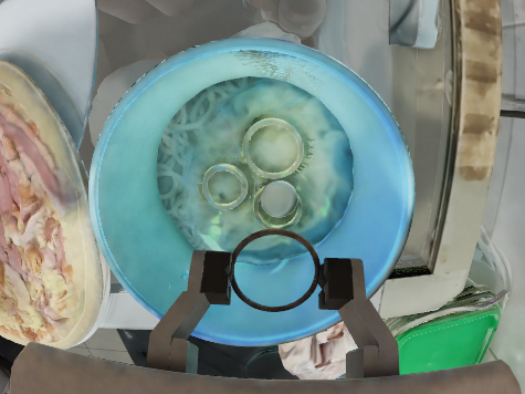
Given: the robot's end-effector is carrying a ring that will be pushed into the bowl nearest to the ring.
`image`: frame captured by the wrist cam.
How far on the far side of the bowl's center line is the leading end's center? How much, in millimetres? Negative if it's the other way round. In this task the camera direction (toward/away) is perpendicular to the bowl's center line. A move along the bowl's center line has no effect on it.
+12.3

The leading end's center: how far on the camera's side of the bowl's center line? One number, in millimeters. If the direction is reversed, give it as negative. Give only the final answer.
-12.3

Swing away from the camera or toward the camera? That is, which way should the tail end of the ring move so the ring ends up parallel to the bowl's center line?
Away

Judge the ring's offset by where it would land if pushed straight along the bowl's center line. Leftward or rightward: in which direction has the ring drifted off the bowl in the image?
Rightward

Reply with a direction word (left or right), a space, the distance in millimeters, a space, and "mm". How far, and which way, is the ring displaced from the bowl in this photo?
right 13.2 mm
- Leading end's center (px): (274, 271)
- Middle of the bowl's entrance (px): (246, 223)
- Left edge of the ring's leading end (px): (228, 269)
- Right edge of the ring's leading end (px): (319, 273)
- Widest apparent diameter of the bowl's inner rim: 311 px
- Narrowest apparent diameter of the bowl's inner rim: 292 px
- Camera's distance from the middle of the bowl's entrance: 13.8 cm
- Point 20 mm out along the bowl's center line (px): (243, 242)
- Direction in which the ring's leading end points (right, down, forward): [-0.04, -0.34, 0.94]
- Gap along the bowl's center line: 21.3 mm
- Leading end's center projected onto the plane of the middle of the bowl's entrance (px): (273, 247)
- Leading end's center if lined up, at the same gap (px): (243, 244)
